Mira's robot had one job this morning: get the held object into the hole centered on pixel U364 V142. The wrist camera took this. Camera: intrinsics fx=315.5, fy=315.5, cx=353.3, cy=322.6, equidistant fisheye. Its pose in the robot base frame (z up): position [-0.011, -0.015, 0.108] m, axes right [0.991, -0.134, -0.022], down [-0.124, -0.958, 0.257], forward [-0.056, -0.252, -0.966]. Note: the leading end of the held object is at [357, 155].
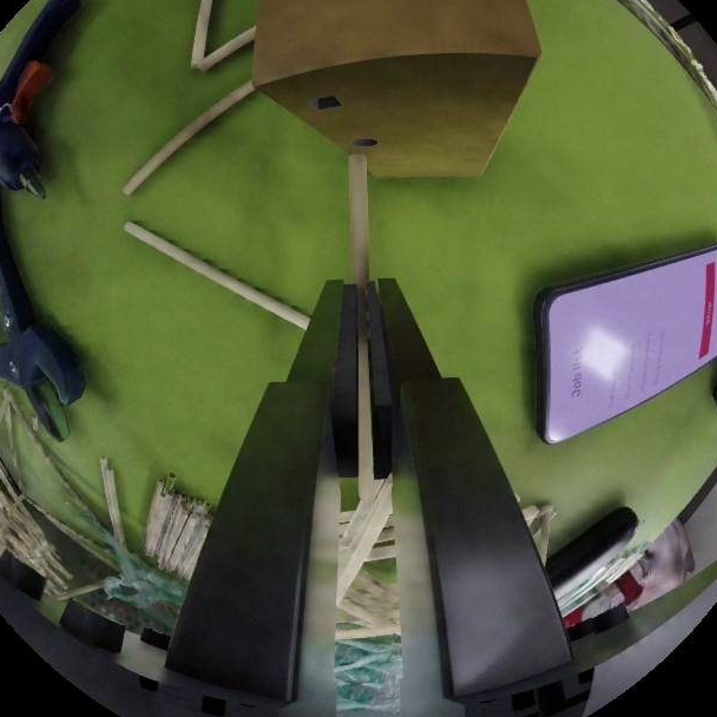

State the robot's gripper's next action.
Shift the held object 1.8 mm right and 9.5 mm towards the camera. Then push it straight in.
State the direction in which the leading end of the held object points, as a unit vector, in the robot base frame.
[0.10, 0.99, -0.02]
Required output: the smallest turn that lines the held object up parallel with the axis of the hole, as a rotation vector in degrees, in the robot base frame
[1, 0, 0]
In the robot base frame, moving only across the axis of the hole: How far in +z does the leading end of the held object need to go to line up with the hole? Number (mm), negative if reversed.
9.5
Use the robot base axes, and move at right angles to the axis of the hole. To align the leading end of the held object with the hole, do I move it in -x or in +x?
+x
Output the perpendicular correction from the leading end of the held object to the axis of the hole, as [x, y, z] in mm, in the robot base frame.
[1.7, -0.2, 9.5]
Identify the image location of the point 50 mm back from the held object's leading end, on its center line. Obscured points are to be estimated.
[363, 356]
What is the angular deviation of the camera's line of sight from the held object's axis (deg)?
73°
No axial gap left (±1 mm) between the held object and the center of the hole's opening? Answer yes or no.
Yes
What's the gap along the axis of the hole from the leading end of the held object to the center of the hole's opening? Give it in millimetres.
0.2 mm
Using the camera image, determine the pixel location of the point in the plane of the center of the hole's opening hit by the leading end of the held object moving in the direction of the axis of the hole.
[357, 154]
